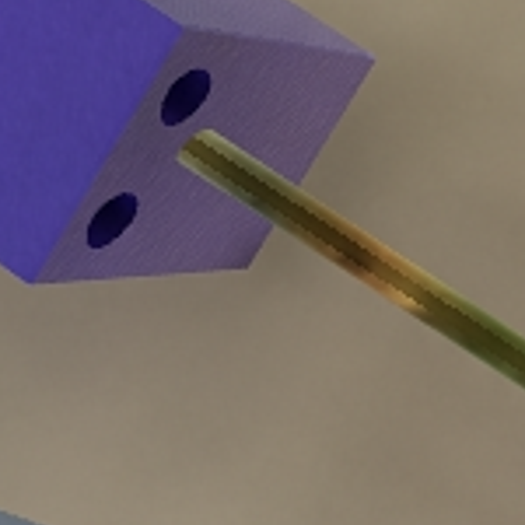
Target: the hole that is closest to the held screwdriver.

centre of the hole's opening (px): (185, 97)
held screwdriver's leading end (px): (191, 143)
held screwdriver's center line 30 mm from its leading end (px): (508, 355)
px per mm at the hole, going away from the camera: 4.2
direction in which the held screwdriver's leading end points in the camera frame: [-0.80, -0.55, 0.24]
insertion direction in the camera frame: [-0.76, -0.54, 0.35]
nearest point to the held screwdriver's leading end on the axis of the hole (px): (217, 119)
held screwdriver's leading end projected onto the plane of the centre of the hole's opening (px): (159, 121)
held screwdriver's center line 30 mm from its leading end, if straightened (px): (500, 357)
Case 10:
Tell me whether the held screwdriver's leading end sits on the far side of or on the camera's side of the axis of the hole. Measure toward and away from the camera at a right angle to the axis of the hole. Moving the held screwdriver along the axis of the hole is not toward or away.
camera's side
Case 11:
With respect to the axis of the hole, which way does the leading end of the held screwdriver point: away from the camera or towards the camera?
towards
